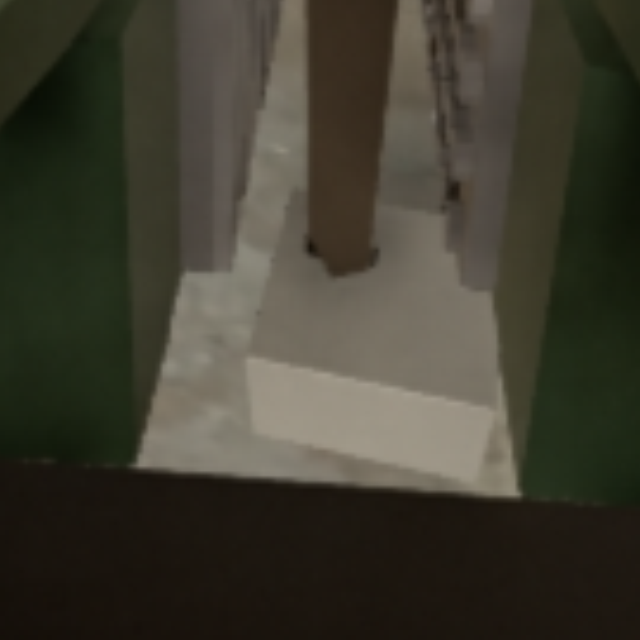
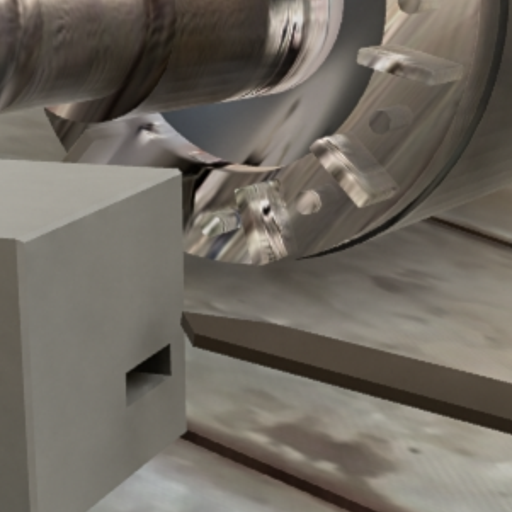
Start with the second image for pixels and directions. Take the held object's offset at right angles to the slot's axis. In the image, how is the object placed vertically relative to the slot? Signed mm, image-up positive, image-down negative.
+6.6 mm
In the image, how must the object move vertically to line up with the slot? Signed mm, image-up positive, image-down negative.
-6.6 mm
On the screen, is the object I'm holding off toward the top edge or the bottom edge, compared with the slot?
top
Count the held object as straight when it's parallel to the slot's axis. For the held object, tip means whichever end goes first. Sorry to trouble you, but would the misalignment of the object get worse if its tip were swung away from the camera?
No
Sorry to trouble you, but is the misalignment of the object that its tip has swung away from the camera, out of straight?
No
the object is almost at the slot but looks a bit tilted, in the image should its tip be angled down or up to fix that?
its tip should be angled down.
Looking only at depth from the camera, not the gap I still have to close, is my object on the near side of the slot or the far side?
It's on the near side.
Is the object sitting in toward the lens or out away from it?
in
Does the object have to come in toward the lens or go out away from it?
out
